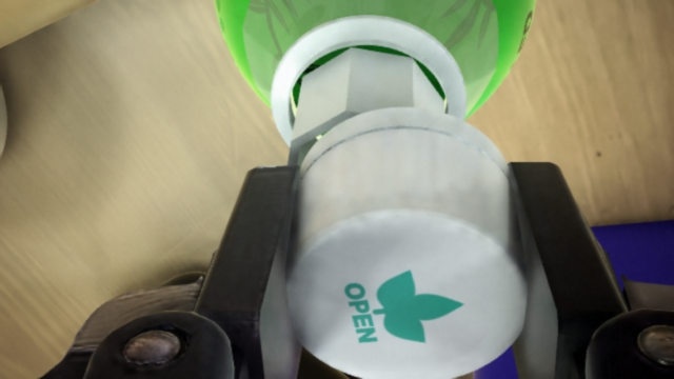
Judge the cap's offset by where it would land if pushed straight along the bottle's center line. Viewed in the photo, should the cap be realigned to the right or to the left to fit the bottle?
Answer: Left

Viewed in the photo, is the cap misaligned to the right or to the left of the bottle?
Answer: Right

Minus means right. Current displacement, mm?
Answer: -5.7 mm

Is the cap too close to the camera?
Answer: Yes.
